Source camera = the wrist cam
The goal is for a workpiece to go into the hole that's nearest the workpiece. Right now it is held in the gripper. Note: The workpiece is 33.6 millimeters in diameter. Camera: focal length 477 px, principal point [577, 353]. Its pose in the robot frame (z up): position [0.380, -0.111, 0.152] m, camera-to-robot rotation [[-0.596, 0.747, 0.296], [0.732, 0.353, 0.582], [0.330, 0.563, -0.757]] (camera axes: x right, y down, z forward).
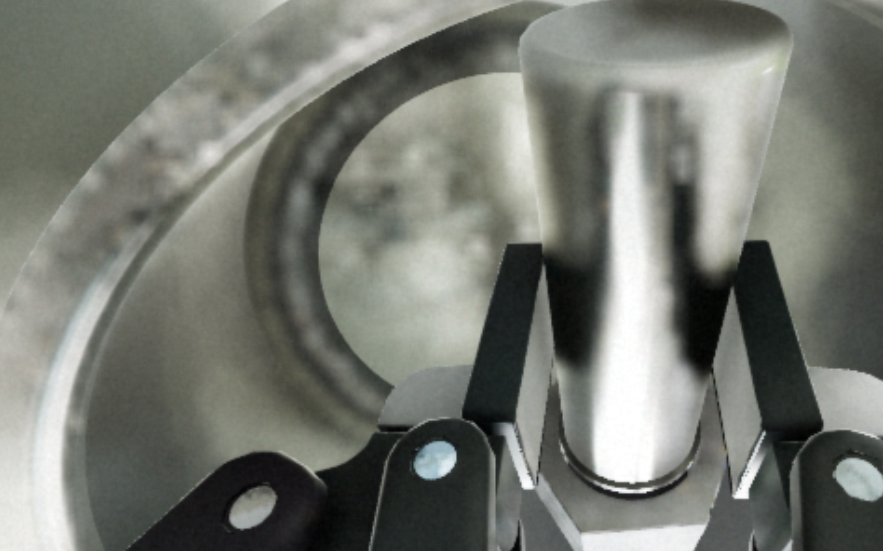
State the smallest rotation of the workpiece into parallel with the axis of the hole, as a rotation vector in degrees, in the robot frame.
[-4, 4, 3]
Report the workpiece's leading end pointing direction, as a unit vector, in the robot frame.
[0.69, 0.70, -0.17]
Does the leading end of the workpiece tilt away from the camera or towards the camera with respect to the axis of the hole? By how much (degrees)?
6 degrees towards
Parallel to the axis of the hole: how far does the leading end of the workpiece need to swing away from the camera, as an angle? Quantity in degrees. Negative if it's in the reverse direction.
6
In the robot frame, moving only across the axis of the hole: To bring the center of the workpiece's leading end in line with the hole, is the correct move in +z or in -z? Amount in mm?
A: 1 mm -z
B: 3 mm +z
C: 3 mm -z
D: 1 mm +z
A
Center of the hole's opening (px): [629, 430]
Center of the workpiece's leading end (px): [628, 427]
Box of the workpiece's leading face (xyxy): [558, 374, 700, 492]
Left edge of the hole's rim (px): [559, 423]
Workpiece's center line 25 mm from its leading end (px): [632, 358]
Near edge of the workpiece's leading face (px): [623, 492]
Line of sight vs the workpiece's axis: 33 degrees
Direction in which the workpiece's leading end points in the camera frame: [0.05, 0.67, 0.74]
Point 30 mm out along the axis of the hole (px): [634, 360]
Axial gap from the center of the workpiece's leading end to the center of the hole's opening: 4 mm
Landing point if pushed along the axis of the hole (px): [627, 435]
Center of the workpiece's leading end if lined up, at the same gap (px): [630, 422]
